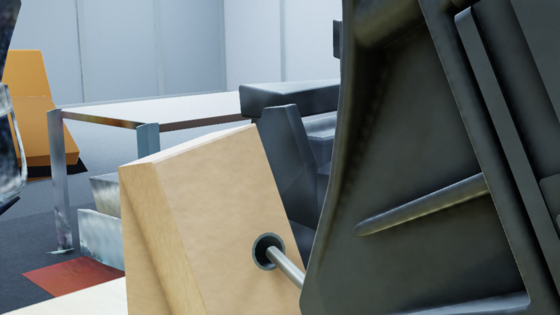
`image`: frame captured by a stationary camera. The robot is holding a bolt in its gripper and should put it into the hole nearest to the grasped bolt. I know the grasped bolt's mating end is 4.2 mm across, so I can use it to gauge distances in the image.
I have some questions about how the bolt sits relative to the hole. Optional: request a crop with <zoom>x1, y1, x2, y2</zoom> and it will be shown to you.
<zoom>260, 215, 360, 315</zoom>
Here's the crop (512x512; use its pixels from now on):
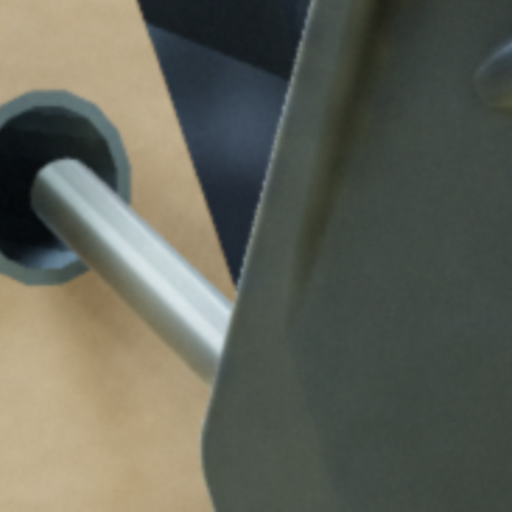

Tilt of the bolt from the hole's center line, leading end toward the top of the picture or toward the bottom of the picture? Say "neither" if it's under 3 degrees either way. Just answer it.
up

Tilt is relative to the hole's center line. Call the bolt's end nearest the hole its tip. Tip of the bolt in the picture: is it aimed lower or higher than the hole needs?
higher
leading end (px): (55, 184)
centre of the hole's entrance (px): (46, 187)
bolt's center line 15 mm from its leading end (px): (160, 286)
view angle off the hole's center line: 29 degrees
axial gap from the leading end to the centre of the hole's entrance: 0.11 cm
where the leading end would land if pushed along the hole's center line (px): (46, 182)
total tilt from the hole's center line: 19 degrees
